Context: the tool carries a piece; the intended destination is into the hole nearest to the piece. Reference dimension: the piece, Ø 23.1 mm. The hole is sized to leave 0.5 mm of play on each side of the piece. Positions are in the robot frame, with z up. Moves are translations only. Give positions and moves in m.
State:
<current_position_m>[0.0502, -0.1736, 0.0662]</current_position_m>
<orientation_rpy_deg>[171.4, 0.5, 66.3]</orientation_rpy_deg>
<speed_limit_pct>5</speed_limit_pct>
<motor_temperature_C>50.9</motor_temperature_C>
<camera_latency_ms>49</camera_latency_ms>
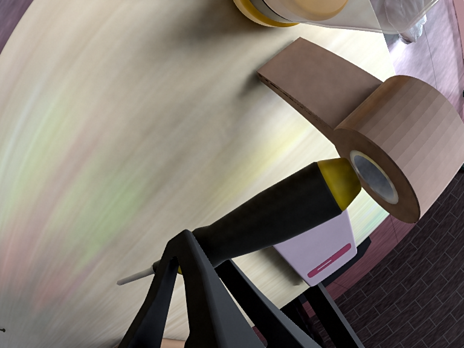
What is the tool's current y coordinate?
-0.1736
